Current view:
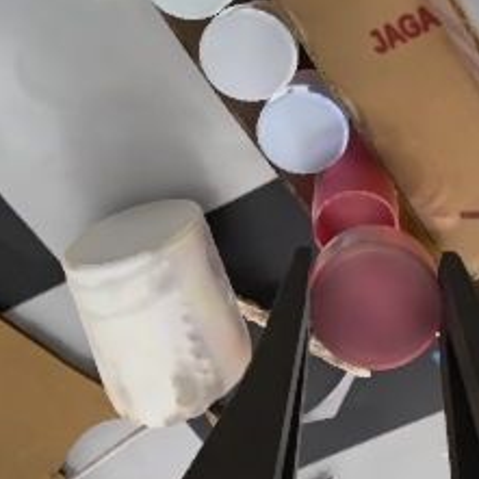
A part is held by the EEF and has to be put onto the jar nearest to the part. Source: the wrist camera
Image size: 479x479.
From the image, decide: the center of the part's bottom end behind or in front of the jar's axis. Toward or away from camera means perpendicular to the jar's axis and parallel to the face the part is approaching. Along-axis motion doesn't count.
in front
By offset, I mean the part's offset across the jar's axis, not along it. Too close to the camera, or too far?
Too close.
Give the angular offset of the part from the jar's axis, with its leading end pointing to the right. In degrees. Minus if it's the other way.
0
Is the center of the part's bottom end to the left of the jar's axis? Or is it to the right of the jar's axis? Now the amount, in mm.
right, 3.9 mm
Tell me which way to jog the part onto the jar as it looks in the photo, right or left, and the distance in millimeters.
Left, 3.9 millimeters
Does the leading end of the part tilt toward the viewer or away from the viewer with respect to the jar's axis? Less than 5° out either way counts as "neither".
away
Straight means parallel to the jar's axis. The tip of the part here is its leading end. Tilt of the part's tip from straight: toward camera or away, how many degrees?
Away, 11°
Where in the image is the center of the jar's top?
(355, 228)
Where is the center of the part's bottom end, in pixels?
(374, 285)
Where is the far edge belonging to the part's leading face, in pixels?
(377, 346)
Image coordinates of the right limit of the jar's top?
(399, 226)
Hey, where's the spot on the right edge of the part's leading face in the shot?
(438, 282)
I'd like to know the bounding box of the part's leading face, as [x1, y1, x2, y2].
[310, 223, 438, 346]
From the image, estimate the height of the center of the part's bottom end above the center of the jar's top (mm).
28.2 mm
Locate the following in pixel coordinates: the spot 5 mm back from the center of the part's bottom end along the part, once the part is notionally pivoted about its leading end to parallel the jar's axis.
(375, 301)
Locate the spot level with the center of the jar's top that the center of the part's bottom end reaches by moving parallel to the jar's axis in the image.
(368, 216)
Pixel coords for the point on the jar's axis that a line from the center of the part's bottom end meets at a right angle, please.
(358, 299)
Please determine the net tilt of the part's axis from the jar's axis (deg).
11°
